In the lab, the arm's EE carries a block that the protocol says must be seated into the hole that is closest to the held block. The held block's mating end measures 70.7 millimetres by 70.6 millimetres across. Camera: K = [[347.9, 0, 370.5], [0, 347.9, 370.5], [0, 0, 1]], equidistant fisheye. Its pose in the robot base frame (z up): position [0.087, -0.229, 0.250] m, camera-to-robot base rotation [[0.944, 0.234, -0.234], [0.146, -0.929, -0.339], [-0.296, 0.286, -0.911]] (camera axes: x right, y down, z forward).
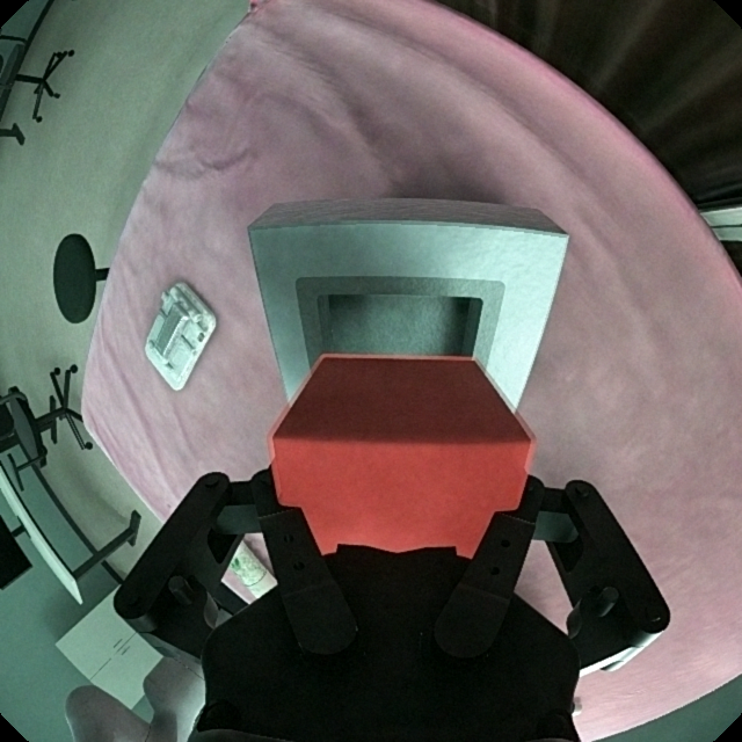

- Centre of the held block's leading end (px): (397, 426)
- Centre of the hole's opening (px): (398, 360)
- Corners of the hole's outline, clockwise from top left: (316, 294), (483, 297), (460, 411), (332, 408)
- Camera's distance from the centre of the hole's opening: 16.9 cm
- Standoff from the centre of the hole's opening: 25.7 mm
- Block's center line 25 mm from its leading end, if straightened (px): (396, 471)
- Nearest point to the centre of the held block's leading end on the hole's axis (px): (398, 398)
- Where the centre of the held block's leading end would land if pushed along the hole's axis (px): (398, 387)
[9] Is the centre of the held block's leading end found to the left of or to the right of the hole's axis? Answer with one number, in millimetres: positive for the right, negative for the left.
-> -0.1
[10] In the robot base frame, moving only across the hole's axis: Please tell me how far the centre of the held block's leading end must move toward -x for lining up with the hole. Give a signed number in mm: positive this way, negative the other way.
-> 1.0
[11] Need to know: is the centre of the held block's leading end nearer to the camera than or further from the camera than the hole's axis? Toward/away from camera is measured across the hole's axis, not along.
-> Further
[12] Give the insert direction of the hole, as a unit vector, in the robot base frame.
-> [-0.27, 0.38, -0.89]
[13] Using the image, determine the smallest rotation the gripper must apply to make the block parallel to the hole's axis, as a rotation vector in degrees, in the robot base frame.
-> [22, 3, -5]
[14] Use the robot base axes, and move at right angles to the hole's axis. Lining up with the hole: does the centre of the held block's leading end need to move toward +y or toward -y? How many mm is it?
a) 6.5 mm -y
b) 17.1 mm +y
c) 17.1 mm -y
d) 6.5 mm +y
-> b
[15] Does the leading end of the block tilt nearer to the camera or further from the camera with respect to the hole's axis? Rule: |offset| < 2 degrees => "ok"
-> Further
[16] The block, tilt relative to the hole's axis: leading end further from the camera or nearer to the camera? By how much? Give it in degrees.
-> 22 degrees further
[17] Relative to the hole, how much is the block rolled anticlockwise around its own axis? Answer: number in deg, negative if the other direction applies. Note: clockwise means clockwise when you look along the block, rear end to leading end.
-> 0
